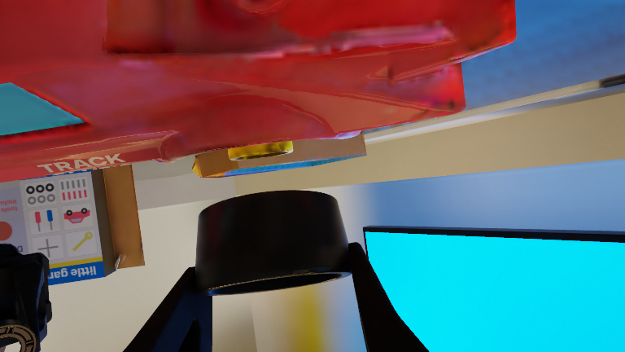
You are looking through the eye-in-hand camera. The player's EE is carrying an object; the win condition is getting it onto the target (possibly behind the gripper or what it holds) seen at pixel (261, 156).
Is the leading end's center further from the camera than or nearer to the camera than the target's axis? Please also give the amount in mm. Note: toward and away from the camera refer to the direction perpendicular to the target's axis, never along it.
Unclear from this view: somewhere between 11.0 mm nearer and 9.0 mm further. A closer look or another angle would help.
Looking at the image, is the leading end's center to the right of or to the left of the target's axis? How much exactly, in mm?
0.1 mm right
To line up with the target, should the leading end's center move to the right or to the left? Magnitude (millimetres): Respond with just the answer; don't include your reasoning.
0.1 mm left
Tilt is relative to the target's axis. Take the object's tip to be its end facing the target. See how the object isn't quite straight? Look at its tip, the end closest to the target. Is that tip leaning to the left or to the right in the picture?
Right
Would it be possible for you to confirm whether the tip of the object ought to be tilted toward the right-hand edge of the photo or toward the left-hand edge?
It ought to be tilted toward the left-hand edge.
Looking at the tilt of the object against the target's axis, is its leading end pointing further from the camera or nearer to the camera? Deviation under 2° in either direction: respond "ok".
further
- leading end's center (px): (269, 211)
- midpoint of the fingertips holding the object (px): (276, 266)
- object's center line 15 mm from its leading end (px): (274, 258)
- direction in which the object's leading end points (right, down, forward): [-0.13, -0.94, 0.32]
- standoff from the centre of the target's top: 17.7 mm
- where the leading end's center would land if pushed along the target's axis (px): (262, 156)
